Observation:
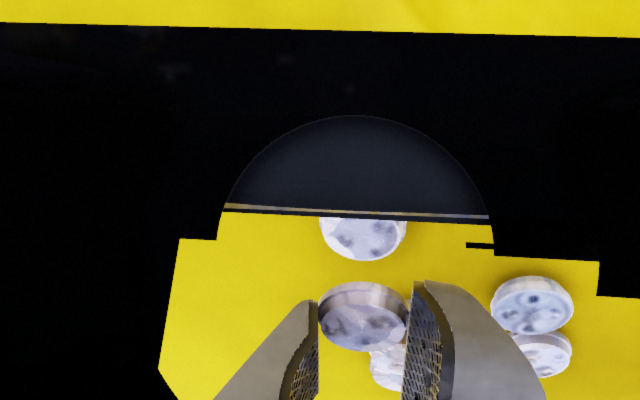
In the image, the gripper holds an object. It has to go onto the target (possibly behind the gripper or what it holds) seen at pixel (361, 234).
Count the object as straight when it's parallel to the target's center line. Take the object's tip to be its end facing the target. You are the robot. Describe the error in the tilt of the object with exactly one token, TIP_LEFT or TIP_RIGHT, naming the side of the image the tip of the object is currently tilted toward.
TIP_LEFT

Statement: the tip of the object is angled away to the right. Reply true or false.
false

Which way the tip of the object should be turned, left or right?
It should be turned to the right.

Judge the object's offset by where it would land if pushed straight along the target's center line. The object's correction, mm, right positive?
-3.1 mm

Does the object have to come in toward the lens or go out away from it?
in

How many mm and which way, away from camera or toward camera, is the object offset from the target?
11.9 mm away from the camera.
